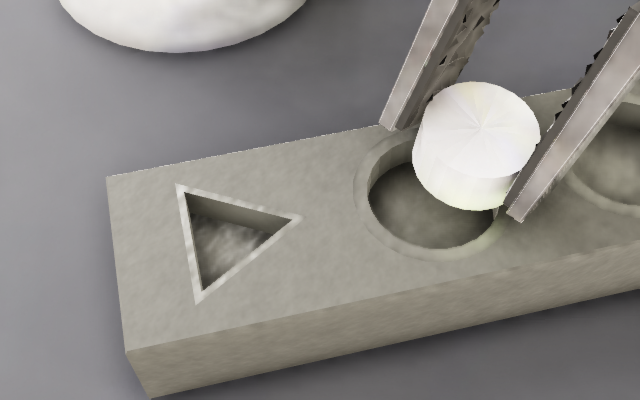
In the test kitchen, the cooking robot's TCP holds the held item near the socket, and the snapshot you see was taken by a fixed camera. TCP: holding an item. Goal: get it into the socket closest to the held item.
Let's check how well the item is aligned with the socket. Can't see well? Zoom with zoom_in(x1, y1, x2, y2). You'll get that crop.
zoom_in(320, 0, 630, 310)
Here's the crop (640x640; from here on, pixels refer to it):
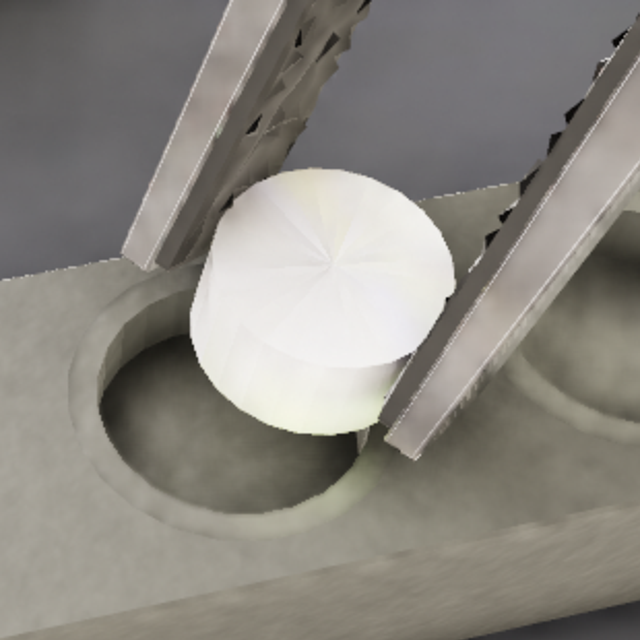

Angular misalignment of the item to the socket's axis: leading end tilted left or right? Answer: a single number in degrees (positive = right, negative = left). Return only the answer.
-3.5

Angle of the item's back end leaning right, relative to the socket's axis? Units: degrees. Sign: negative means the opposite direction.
3.5

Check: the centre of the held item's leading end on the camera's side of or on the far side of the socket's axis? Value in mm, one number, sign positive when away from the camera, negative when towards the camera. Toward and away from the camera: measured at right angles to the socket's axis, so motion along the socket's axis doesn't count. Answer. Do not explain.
8.5
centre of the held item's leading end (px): (304,342)
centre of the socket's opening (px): (234,394)
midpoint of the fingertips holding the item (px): (305,319)
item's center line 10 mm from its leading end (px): (321,296)
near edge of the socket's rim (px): (206,510)
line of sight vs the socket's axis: 34.1°
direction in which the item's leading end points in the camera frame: [-0.05, 0.51, 0.86]
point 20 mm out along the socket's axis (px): (253,296)
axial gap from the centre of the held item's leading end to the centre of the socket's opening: 2.0 mm
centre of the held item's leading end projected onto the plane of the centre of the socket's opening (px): (302,351)
